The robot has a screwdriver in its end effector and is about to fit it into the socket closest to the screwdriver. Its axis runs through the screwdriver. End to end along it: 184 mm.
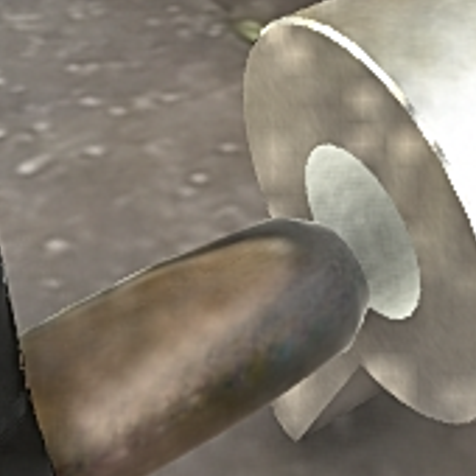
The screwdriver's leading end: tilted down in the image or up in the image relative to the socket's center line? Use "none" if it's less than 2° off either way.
none
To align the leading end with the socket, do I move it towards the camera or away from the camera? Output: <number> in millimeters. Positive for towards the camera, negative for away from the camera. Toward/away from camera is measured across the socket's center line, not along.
6.1
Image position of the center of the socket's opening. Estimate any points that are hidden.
(361, 235)
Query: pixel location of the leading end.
(344, 266)
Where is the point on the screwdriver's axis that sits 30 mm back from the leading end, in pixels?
(152, 370)
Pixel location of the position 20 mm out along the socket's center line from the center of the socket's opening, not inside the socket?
(232, 302)
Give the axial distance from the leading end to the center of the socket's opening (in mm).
1.7 mm
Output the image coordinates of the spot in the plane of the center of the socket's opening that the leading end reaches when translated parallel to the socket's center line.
(354, 261)
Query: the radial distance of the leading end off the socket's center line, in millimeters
6.7 mm
